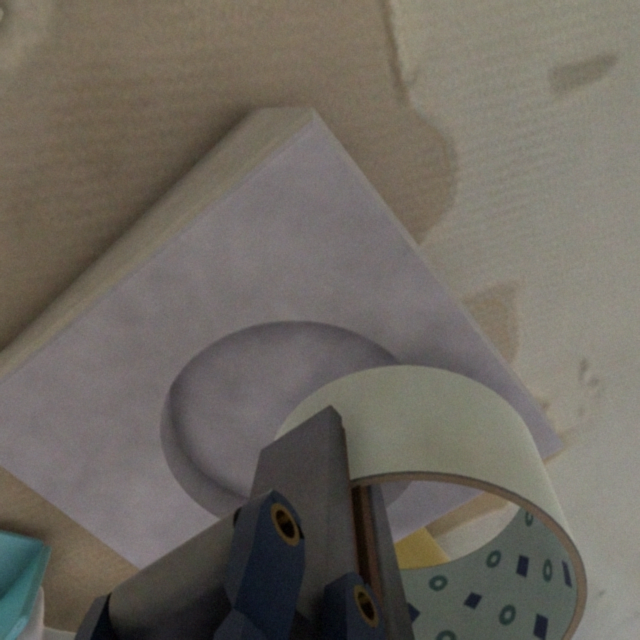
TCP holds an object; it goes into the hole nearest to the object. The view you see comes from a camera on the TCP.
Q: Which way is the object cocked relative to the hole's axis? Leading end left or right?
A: Right
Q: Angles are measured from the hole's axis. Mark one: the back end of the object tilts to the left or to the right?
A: left
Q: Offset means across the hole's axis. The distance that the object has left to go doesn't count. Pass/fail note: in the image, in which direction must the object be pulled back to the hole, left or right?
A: Left
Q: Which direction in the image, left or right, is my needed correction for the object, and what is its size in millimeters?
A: Left, 32.0 mm
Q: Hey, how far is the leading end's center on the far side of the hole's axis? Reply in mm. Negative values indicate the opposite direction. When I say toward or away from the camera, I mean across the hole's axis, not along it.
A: +5.8
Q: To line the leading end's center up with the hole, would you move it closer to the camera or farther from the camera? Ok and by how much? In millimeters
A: Closer, 5.8 mm
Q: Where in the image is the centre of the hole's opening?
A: (294,439)
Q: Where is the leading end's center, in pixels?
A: (400,479)
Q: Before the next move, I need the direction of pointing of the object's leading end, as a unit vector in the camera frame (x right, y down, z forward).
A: [0.06, -0.44, 0.89]
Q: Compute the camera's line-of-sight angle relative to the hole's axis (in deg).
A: 38°
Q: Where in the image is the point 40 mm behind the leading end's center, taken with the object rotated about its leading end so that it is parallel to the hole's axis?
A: (422,591)
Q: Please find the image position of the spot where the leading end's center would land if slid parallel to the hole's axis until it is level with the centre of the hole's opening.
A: (394,446)
